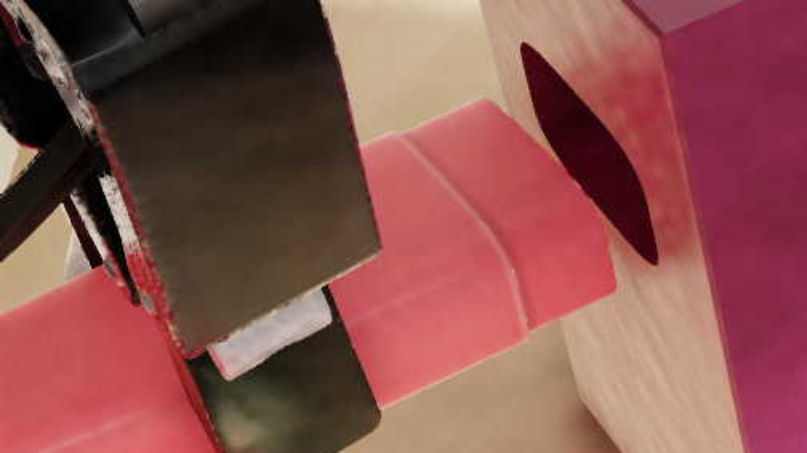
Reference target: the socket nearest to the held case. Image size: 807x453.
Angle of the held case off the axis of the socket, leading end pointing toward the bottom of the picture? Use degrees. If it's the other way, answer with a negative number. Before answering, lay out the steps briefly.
Leading end at (546, 191)
50 mm back along its center line: (236, 335)
If it were straight, that would be at (230, 328)
The difference has a component of 8.5 px toward the bottom of the picture
At about 7.1 px/mm, that's 8.5 / 7.1 = 1.2 mm
Its tail end leans asin(1.2 / 50) = 1° that way, so its leading end points toward the top of the picture
So: -1
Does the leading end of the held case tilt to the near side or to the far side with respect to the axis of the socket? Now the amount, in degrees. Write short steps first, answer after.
If it were straight, the held case would be seen about 77° from end-on
It's seen about 74° from end-on
Its tail end leans 77 - 74 = 3° to the near side, so its leading end points to the far side
So: Far side, 3°
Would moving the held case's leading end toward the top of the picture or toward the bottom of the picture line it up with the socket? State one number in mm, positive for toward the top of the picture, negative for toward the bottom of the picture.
3.1
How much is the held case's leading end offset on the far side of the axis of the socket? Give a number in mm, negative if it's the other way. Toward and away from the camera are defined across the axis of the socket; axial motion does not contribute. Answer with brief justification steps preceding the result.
Leading end at (546, 191), socket at (587, 151)
Gap along the axis ≈ 4.0 mm
Pushed straight in, it lands at (571, 181)
Its miss has a component of 26.6 px to the far side
Scale that way ≈ 1.64 px/mm
Offset = 26.6 / 1.64 = 16.2 mm
So: 16.2
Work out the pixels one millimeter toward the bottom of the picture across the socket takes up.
7.1
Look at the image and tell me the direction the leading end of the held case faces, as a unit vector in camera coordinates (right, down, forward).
[0.87, -0.41, 0.29]
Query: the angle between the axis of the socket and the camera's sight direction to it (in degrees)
76°
